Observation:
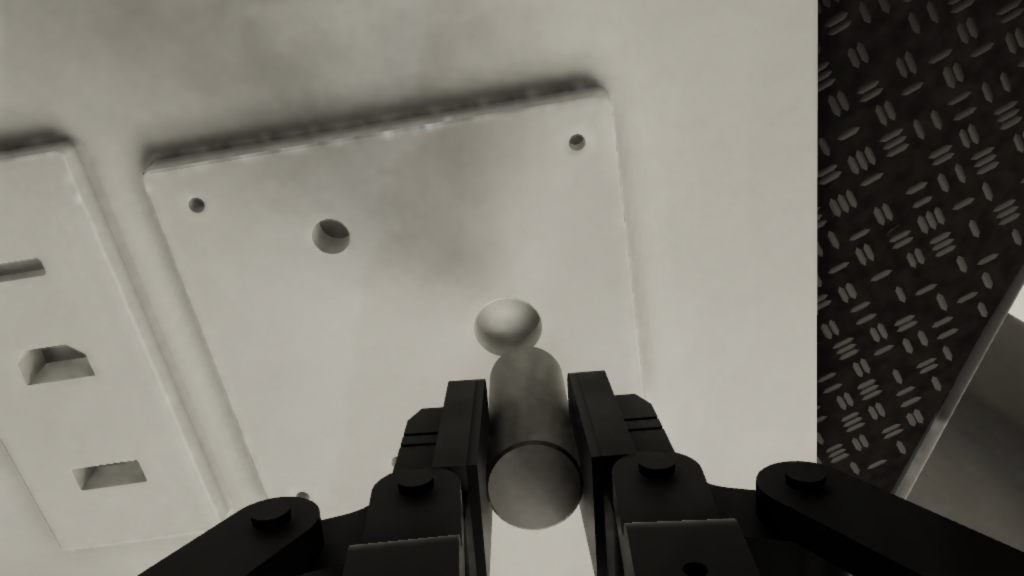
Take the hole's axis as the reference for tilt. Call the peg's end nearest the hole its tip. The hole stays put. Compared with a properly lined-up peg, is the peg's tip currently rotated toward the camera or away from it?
The tip is rotated 13.1° away from the camera.
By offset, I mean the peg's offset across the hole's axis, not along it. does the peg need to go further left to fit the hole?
yes
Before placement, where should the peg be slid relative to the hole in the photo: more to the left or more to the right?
It should be slid more to the left.
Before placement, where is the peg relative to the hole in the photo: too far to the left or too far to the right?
It's too far to the right.
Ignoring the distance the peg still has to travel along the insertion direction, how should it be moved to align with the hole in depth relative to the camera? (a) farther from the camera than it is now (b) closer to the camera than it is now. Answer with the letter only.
a
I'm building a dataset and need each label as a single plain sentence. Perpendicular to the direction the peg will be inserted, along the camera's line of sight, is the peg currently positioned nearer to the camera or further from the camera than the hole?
It is positioned nearer to the camera.
